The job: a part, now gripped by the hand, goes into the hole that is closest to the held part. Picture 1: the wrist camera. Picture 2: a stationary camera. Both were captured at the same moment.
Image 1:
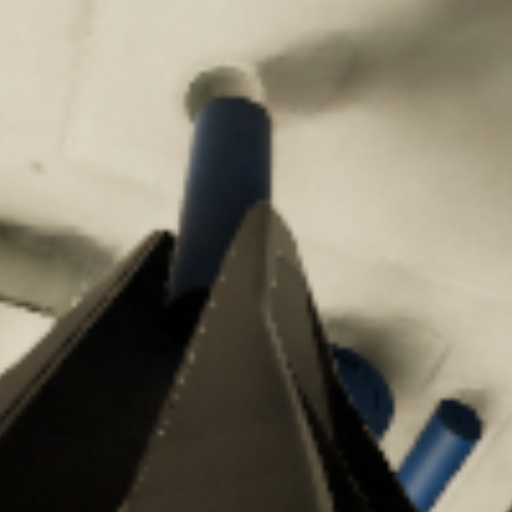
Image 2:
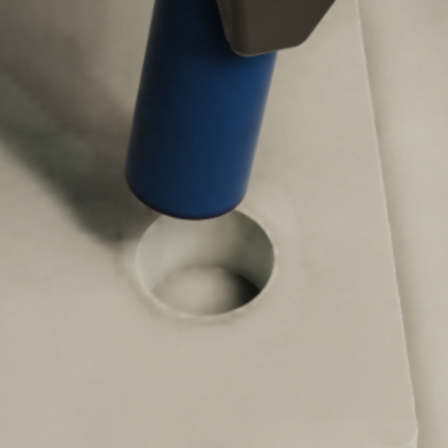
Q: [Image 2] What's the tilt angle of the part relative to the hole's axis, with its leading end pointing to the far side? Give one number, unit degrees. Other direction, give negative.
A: -7
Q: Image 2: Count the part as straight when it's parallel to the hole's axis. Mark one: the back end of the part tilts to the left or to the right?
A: right
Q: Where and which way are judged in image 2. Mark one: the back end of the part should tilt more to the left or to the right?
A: left
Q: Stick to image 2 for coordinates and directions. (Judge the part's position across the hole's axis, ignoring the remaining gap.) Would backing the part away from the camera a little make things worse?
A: Yes
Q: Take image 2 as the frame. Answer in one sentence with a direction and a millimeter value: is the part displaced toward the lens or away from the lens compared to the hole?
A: It is displaced 3 mm away from the lens.
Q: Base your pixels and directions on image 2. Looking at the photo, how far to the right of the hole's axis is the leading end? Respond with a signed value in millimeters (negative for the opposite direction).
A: -2
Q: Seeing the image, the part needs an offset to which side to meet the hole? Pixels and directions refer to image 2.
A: The right
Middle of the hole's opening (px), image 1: (226, 105)
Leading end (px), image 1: (233, 127)
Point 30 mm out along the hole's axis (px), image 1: (204, 172)
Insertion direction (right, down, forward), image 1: [0.06, -0.49, 0.87]
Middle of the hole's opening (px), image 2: (205, 258)
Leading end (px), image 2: (185, 177)
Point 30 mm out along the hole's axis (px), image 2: (204, 110)
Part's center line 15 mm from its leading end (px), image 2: (203, 91)
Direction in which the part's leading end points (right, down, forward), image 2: [-0.17, 0.70, 0.70]
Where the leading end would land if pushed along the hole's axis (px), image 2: (186, 242)
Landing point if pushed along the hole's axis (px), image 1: (241, 100)
